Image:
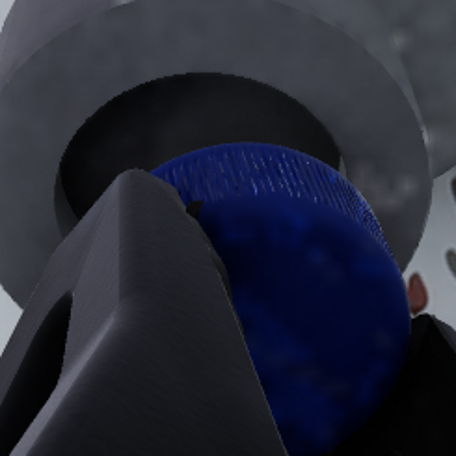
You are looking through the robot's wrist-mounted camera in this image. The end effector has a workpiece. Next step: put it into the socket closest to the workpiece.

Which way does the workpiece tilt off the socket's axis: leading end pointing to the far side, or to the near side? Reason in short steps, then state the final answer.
Leading end at (237, 282)
10 mm back along its center line: (252, 334)
If it were straight, that would be at (242, 347)
The difference has a component of 11.3 px to the near side
At about 8.38 px/mm, that's 11.3 / 8.38 = 1.3 mm
Its rear end leans asin(1.3 / 10) = 7° that way, so its leading end points to the far side
Answer: Far side
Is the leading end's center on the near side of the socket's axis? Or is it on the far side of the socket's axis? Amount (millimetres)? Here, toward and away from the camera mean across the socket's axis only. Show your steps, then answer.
Leading end at (237, 282), socket at (202, 202)
Gap along the axis ≈ 14.8 mm
Pushed straight in, it lands at (230, 199)
Its miss has a component of 1.2 px to the near side
Scale that way ≈ 7.62 px/mm
Offset = 1.2 / 7.62 = 0.2 mm
Answer: 0.2 mm to the near side
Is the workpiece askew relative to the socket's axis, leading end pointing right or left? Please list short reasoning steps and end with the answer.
Leading end at (237, 282)
10 mm back along its center line: (252, 334)
If it were straight, that would be at (242, 347)
The difference has a component of 11.1 px right
At about 10.85 px/mm, that's 11.1 / 10.85 = 1.0 mm
Its rear end leans asin(1.0 / 10) = 6° that way, so its leading end points left
Answer: Left
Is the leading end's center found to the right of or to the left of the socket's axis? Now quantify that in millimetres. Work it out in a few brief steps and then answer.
Leading end at (237, 282), socket at (202, 202)
Gap along the axis ≈ 14.8 mm
Pushed straight in, it lands at (230, 199)
Its miss has a component of 28.5 px right
Scale that way ≈ 9.16 px/mm
Offset = 28.5 / 9.16 = 3.1 mm
Answer: 3.1 mm right
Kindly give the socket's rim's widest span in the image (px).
293
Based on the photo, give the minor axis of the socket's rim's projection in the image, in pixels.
243
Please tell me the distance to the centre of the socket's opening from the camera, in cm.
13.6 cm
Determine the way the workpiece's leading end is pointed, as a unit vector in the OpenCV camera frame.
[-0.15, -0.40, 0.90]
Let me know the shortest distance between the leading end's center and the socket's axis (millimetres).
3.1
